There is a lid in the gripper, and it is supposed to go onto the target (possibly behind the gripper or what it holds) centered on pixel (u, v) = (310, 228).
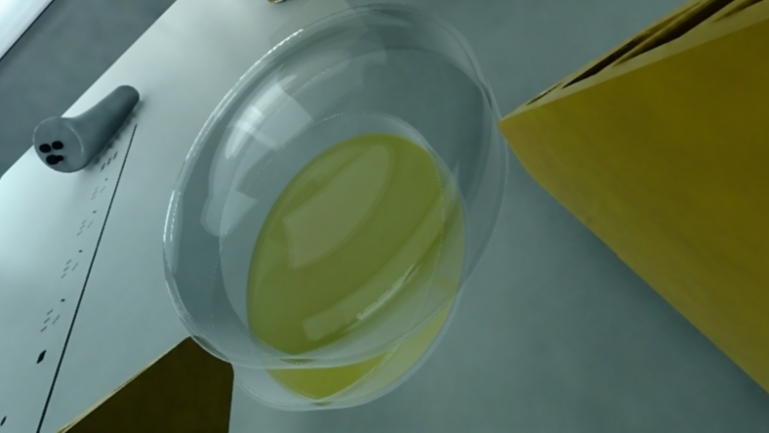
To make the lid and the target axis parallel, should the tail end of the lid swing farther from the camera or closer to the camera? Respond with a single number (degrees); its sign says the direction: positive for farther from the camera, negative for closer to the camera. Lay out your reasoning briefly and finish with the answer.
Leading end at [336, 174]
20 mm back along its center line: [295, 143]
If it were straight, that would be at [292, 141]
The difference has a component of 3.4 px closer to the camera
At about 2.01 px/mm, that's 3.4 / 2.01 = 1.7 mm
Its tail end leans asin(1.7 / 20) = 5° that way, so its leading end points farther from the camera
Answer: 5
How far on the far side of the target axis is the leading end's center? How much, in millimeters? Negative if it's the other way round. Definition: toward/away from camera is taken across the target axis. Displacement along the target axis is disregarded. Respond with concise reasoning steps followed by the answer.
Leading end at [336, 174], target at [310, 228]
Gap along the axis ≈ 9.5 mm
Pushed straight on, it lands at [353, 186]
Its miss has a component of 15.0 px closer to the camera
Scale that way ≈ 2.03 px/mm
Offset = 15.0 / 2.03 = 7.4 mm
Answer: -7.4
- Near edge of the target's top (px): [423, 311]
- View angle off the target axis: 48 degrees
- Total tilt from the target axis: 5 degrees
